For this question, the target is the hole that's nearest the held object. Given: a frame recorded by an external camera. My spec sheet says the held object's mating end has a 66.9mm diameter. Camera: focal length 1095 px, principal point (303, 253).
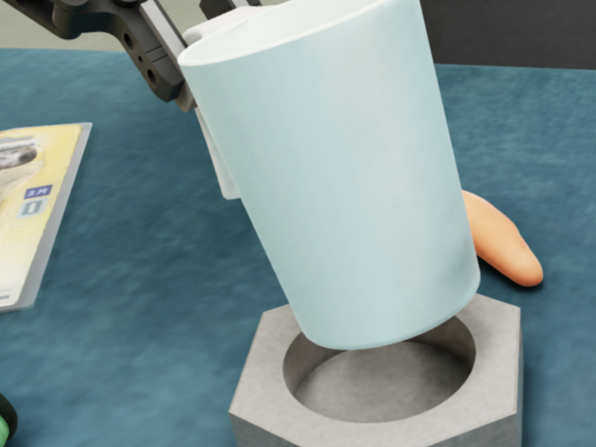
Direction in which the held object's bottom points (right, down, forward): [0.32, 0.88, 0.34]
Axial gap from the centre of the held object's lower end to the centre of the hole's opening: 18.1 mm
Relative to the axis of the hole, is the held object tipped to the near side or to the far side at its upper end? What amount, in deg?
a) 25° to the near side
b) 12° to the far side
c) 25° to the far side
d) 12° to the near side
b
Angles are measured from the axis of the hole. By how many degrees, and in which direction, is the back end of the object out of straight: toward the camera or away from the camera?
12°, away from the camera
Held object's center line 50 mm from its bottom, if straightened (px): (373, 179)
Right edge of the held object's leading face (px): (480, 277)
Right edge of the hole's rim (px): (475, 342)
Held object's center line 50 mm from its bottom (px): (347, 173)
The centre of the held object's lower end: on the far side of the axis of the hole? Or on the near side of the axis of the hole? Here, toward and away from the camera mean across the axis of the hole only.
Far side
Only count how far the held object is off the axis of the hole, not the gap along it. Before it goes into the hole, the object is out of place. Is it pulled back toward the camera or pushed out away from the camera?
Pushed out
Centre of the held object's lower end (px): (391, 304)
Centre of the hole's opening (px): (378, 356)
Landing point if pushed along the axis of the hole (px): (397, 345)
